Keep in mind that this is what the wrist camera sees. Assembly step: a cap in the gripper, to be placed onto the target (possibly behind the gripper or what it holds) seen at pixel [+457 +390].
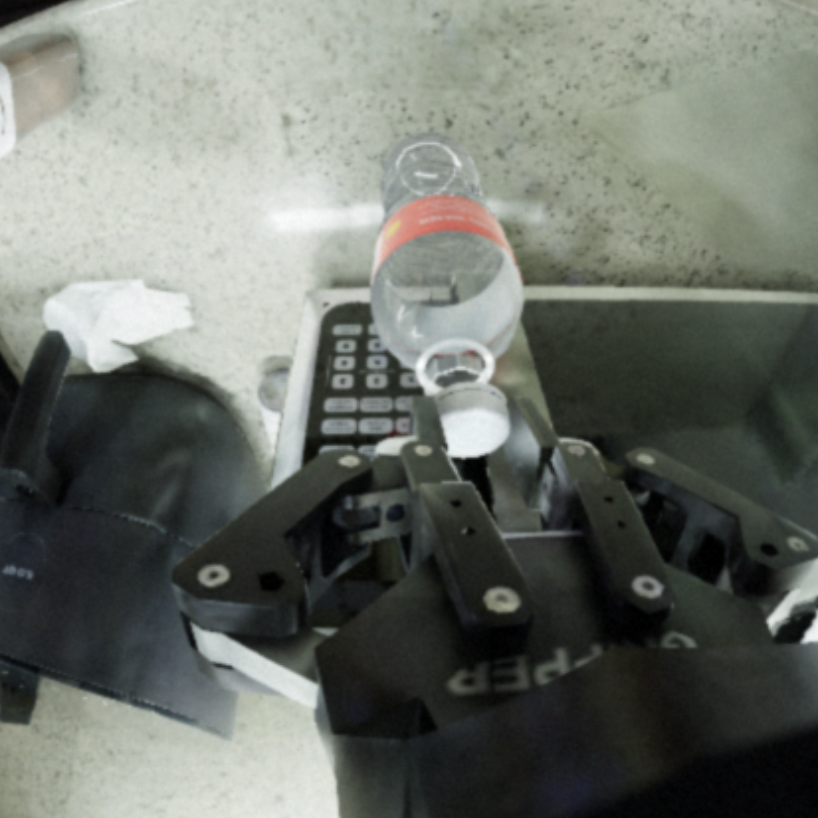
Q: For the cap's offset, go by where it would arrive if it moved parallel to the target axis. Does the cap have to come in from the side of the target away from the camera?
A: Yes
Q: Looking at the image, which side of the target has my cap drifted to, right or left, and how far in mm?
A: Right, 2.4 mm
